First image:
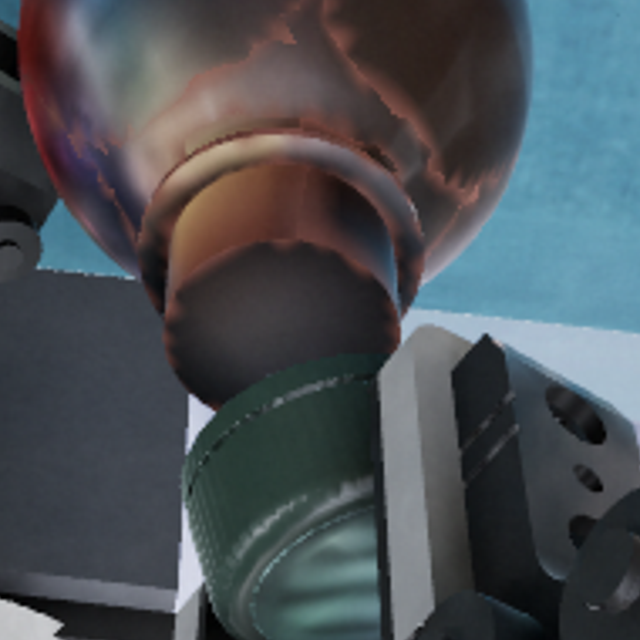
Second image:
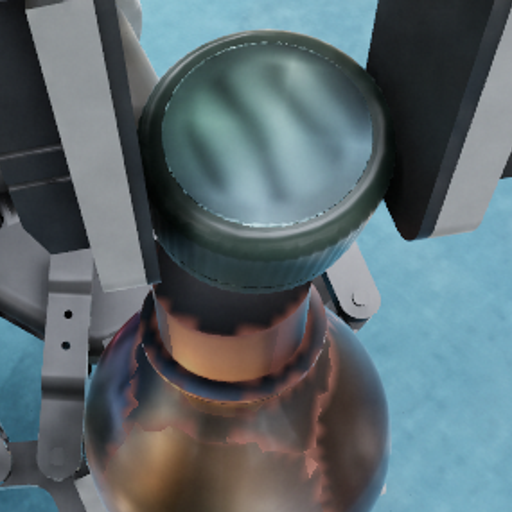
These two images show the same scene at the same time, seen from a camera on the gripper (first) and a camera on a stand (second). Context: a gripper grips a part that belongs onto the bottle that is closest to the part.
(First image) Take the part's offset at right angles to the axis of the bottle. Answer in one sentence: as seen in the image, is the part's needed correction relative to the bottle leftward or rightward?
Its needed correction is leftward.

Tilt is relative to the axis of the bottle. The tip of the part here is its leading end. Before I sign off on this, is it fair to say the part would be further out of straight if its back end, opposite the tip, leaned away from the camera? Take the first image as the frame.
Yes

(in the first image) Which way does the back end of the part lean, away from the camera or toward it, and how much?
Away from the camera, 10 degrees.

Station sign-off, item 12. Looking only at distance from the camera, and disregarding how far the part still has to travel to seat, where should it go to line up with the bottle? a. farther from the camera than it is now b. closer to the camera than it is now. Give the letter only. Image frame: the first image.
a

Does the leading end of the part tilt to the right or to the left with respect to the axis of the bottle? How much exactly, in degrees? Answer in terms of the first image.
Left, 16°

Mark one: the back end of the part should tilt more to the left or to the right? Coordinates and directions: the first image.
left
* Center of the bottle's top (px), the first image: (283, 339)
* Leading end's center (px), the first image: (322, 453)
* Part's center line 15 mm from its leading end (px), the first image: (369, 574)
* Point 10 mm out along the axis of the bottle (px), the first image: (283, 399)
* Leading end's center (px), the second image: (252, 193)
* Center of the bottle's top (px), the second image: (230, 268)
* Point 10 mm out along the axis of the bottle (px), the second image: (229, 226)
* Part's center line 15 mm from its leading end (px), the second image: (265, 134)
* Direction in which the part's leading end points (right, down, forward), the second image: [0.09, 0.27, 0.96]
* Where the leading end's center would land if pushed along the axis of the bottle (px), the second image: (250, 280)
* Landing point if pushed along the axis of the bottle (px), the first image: (319, 334)
